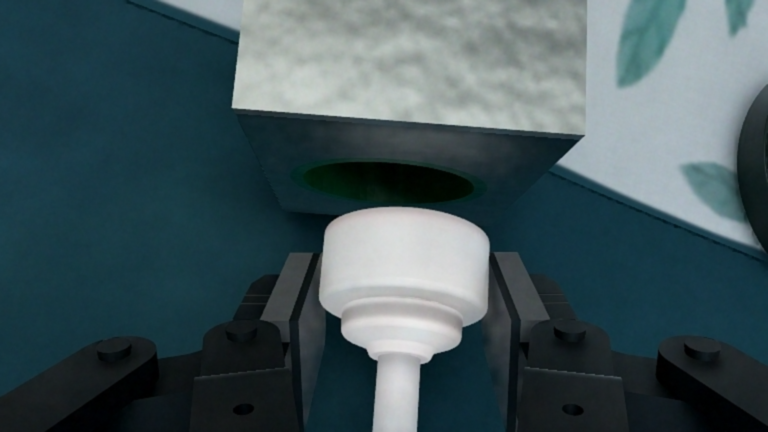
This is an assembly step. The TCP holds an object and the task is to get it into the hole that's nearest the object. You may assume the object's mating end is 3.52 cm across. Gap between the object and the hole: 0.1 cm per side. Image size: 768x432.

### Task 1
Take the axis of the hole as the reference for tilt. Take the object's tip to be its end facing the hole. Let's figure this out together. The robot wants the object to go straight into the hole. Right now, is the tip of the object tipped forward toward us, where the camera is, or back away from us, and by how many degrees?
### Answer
Back away from us, 13 degrees.
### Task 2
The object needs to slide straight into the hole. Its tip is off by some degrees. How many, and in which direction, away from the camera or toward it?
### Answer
13 degrees, away from the camera.
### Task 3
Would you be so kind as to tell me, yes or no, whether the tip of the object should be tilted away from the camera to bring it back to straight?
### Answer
No
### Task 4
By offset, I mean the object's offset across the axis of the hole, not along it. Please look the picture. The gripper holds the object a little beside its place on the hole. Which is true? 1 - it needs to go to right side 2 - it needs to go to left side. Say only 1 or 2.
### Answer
2
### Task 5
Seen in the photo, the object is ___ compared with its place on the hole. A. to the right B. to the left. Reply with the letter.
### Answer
A
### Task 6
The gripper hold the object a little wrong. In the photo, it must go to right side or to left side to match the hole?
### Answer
Left side
